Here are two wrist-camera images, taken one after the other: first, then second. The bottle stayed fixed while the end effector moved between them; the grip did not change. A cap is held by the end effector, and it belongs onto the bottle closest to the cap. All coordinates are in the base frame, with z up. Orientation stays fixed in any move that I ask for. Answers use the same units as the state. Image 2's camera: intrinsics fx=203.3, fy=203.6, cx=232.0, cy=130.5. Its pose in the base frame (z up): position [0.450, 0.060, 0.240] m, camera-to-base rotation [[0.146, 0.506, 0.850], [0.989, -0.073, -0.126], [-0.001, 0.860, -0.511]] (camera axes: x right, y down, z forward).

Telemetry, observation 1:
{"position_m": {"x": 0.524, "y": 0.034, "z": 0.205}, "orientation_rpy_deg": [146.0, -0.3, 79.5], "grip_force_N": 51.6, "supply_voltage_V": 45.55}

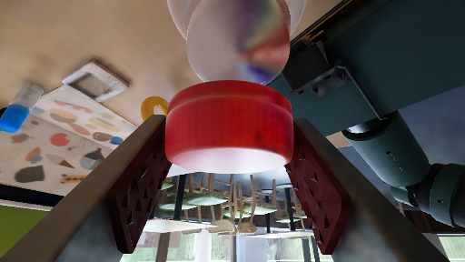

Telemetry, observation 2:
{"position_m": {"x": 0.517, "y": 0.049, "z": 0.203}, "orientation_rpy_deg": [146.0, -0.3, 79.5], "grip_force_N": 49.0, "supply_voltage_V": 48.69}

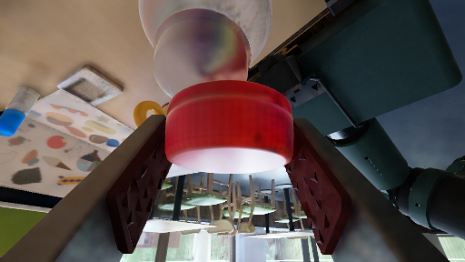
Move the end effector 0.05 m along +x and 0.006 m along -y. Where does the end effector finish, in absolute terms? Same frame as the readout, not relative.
{"x": 0.567, "y": 0.043, "z": 0.203}

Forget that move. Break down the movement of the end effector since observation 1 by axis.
{"x": -0.007, "y": 0.015, "z": -0.002}

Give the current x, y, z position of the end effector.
{"x": 0.517, "y": 0.049, "z": 0.203}

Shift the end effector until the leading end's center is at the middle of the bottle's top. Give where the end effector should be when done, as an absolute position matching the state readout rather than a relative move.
{"x": 0.515, "y": 0.038, "z": 0.187}
